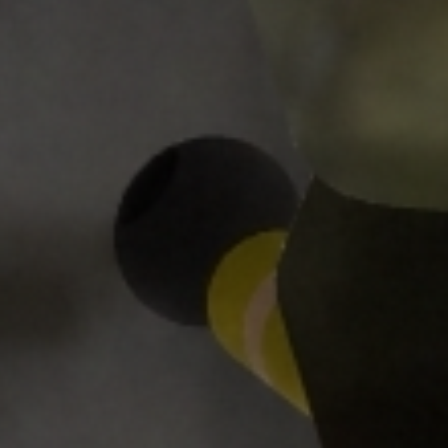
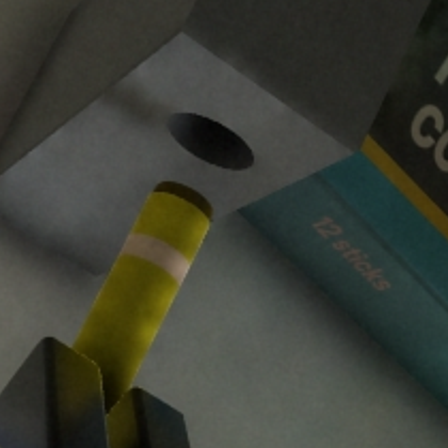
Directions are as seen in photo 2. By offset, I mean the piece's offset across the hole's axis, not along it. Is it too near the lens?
No

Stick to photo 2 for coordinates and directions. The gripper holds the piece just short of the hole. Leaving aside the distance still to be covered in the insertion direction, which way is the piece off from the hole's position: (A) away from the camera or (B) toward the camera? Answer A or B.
A

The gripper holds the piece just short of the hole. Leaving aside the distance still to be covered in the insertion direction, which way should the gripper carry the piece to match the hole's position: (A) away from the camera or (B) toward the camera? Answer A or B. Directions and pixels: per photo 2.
B
